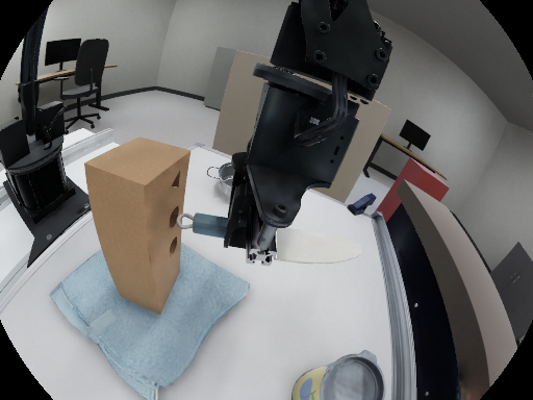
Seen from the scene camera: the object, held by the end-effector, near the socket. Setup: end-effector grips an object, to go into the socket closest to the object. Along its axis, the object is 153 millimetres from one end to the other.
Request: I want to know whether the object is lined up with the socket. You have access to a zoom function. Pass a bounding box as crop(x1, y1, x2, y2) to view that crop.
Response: crop(150, 150, 260, 260)
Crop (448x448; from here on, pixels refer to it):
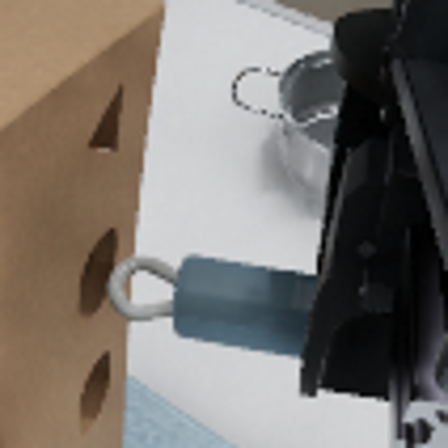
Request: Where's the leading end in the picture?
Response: [108, 280]
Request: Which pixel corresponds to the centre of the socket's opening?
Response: [98, 276]
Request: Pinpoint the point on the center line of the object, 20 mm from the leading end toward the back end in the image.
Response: [219, 302]
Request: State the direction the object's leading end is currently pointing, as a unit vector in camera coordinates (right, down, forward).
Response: [-0.96, -0.18, -0.21]
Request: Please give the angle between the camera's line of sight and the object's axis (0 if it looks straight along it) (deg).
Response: 78
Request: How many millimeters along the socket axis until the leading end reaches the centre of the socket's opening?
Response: 2.1 mm
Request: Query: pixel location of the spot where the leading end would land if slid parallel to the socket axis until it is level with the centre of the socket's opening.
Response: [97, 277]
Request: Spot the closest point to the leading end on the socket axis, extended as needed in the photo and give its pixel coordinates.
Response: [108, 280]
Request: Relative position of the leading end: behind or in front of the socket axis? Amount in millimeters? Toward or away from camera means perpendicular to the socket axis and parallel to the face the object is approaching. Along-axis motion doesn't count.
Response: Hard to tell from this view: somewhere between 2.0 mm in front and 9.0 mm behind. I'd look again from closer, or from another side.
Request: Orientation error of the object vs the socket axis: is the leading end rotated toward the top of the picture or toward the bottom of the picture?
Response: down
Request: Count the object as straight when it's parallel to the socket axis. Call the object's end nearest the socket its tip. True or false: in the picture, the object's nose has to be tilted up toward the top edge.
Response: True
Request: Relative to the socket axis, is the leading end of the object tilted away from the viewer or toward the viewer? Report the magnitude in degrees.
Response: 5° toward
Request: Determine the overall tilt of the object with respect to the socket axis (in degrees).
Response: 9
